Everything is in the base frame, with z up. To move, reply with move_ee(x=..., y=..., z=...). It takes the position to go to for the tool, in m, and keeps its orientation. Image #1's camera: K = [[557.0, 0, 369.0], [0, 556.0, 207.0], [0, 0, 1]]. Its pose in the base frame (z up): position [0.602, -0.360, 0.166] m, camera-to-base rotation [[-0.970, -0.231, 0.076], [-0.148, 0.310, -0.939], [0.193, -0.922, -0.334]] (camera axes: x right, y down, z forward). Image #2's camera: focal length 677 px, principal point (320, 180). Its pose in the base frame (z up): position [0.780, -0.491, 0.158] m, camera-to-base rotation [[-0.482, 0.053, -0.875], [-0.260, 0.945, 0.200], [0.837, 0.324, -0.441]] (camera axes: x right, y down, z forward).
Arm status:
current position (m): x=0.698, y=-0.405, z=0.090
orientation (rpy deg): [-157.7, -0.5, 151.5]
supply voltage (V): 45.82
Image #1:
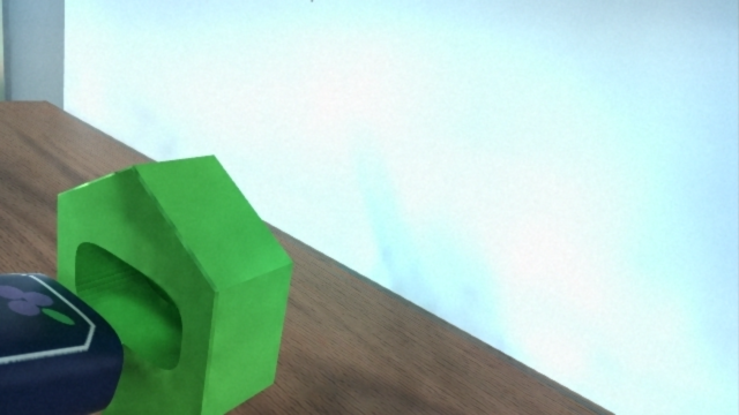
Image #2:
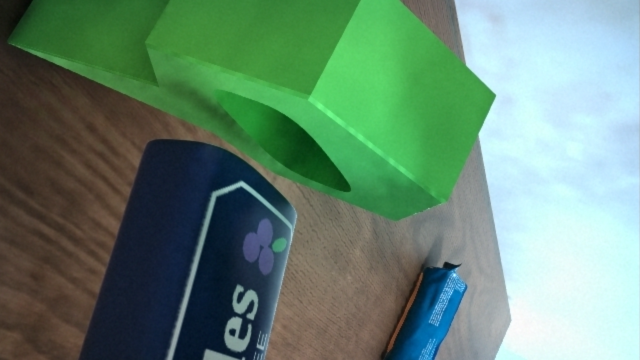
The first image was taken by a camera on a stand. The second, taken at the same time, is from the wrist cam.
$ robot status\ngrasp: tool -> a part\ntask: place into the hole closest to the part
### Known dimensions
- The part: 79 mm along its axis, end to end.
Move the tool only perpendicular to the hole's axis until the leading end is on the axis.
move_ee(x=0.695, y=-0.404, z=0.096)
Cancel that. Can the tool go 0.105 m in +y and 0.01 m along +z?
move_ee(x=0.698, y=-0.300, z=0.100)
